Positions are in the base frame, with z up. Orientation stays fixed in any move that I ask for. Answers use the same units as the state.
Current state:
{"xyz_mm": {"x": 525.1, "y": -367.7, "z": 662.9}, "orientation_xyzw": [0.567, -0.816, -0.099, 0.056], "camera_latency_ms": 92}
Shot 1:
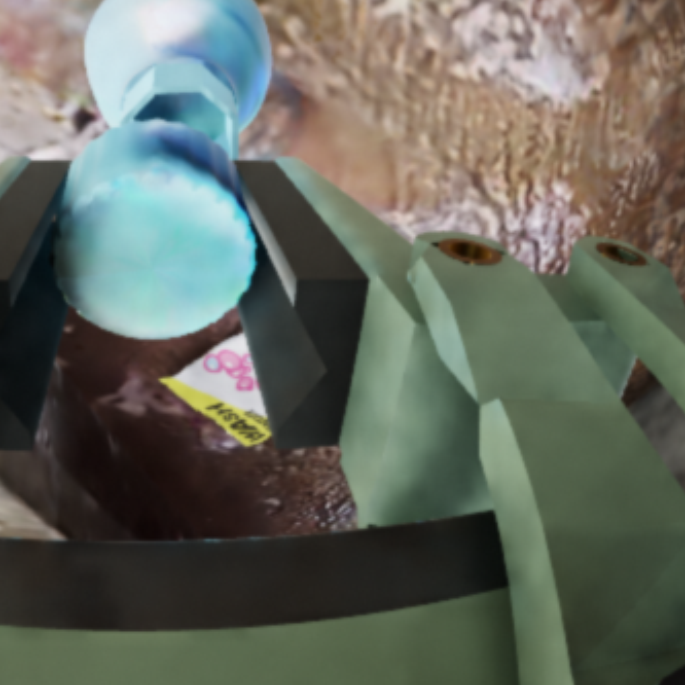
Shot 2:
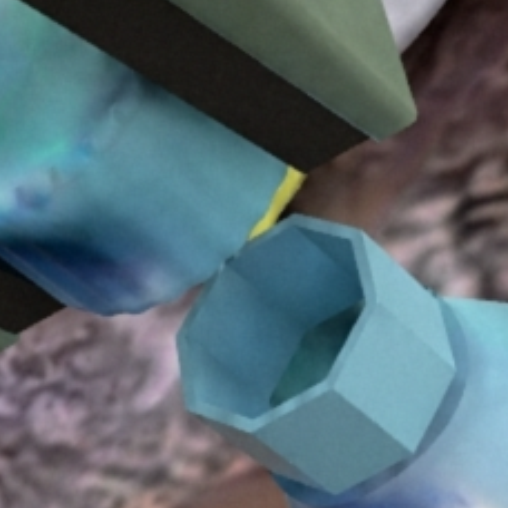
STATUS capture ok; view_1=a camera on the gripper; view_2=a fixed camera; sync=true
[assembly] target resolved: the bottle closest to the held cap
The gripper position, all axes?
{"x": 525.1, "y": -367.7, "z": 662.9}
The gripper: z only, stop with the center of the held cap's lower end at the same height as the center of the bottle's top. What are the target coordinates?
{"x": 525.1, "y": -367.7, "z": 637.6}
